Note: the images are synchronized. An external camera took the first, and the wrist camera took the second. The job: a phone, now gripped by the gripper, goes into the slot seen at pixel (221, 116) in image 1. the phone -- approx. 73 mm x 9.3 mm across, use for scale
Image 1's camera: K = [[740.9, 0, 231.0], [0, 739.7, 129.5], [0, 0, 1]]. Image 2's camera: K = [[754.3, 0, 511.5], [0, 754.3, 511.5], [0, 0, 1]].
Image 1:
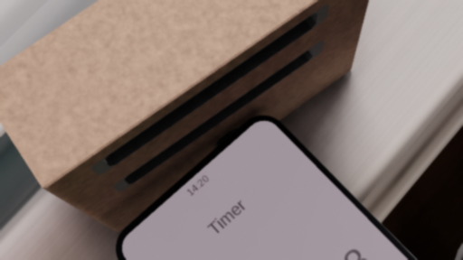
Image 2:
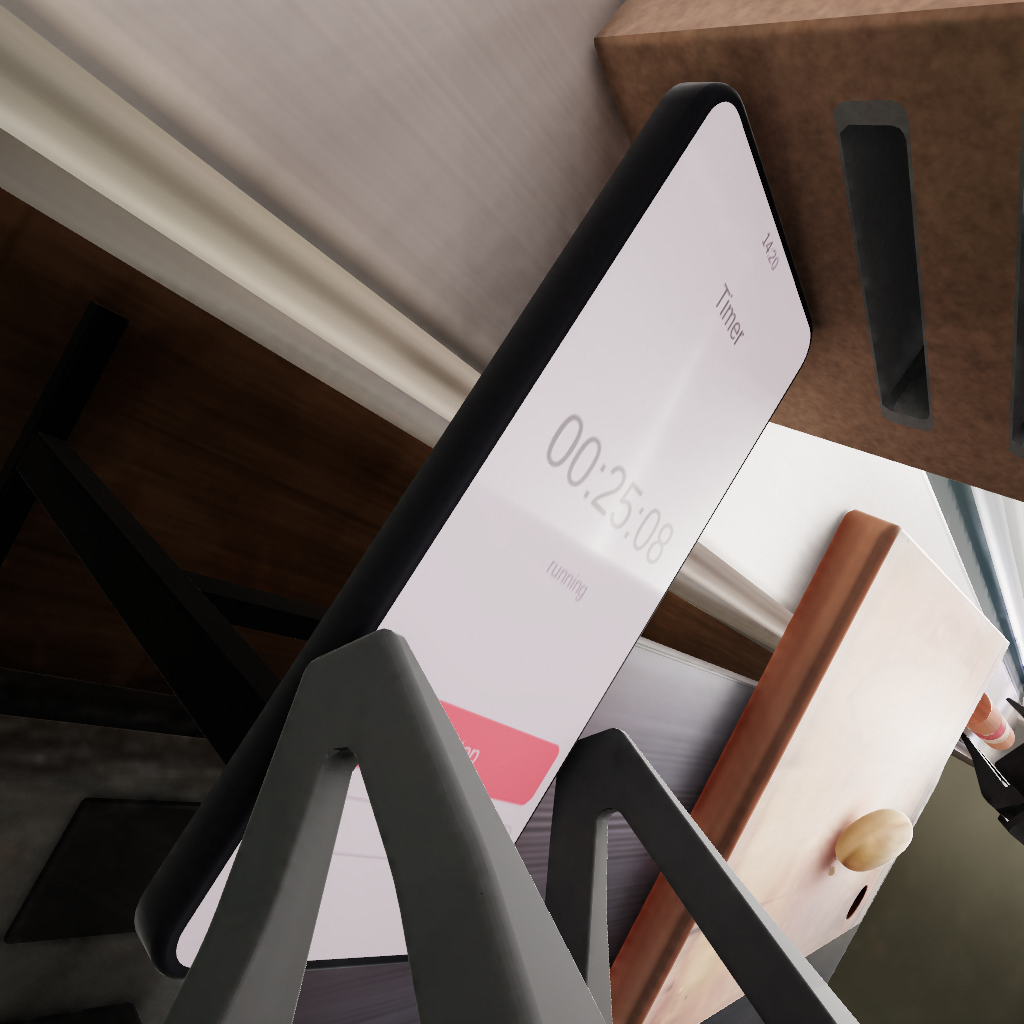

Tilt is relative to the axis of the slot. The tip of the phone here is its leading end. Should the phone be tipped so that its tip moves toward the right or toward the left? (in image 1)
Its tip should move toward the right.
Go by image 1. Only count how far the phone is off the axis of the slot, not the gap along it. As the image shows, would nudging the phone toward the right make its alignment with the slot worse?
No
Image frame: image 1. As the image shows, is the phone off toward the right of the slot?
No
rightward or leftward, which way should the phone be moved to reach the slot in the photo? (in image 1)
rightward
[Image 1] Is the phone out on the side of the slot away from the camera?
Yes
